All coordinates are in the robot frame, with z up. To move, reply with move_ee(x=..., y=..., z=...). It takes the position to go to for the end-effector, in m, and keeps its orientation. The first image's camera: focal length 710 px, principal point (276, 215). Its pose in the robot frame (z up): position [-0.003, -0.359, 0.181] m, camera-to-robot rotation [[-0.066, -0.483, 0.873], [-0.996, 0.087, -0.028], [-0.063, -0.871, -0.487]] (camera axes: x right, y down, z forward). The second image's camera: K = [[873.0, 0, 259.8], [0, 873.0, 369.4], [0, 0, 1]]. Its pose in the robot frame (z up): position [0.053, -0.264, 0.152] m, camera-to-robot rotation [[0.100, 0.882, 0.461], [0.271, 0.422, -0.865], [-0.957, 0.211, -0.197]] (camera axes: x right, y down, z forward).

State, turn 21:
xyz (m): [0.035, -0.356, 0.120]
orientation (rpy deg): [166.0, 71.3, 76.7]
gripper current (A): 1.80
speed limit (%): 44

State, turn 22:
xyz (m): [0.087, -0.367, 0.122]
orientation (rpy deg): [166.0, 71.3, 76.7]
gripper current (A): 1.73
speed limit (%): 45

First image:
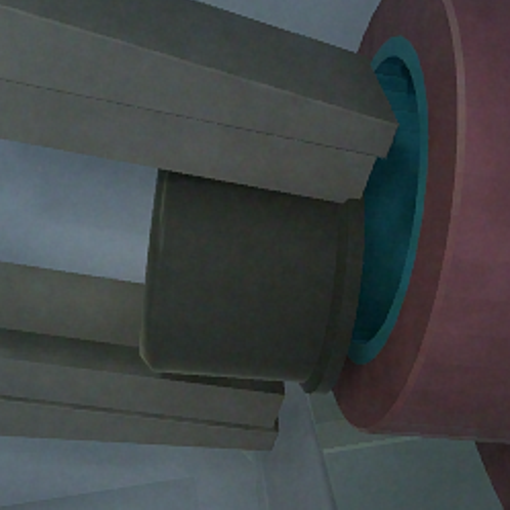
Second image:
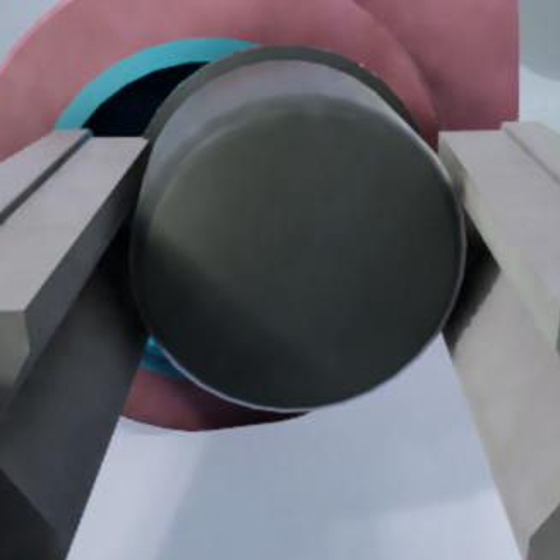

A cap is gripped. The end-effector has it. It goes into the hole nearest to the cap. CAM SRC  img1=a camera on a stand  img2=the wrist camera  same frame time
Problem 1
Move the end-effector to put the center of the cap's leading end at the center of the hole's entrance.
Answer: move_ee(x=0.091, y=-0.374, z=0.130)

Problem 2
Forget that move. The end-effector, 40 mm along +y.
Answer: move_ee(x=0.087, y=-0.327, z=0.122)

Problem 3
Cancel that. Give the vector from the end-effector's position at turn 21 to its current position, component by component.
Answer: [0.052, -0.011, 0.002]
